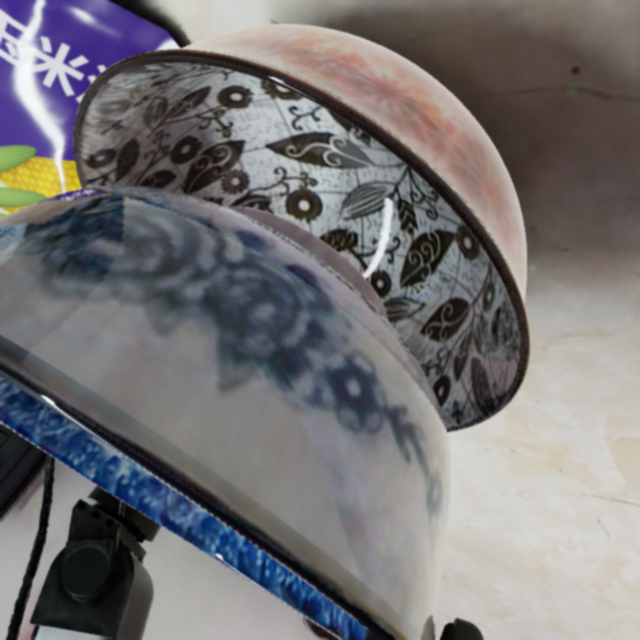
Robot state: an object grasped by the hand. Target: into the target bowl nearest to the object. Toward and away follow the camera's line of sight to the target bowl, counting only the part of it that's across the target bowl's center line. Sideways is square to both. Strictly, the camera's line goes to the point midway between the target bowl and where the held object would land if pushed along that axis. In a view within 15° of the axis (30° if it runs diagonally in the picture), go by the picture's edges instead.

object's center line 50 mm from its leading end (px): [159, 478]
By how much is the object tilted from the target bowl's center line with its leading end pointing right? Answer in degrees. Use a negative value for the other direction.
0
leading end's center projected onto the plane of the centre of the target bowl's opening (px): [304, 270]
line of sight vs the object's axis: 65°
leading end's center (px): [295, 283]
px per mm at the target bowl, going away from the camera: 2.1
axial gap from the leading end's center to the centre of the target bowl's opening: 4.1 mm
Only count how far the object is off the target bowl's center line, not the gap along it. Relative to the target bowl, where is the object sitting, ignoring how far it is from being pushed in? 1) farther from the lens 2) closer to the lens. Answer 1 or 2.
2
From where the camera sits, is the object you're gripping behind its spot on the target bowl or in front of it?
In front
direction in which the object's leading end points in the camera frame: [0.50, -0.77, 0.40]
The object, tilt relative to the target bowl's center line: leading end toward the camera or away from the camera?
toward
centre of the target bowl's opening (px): [282, 285]
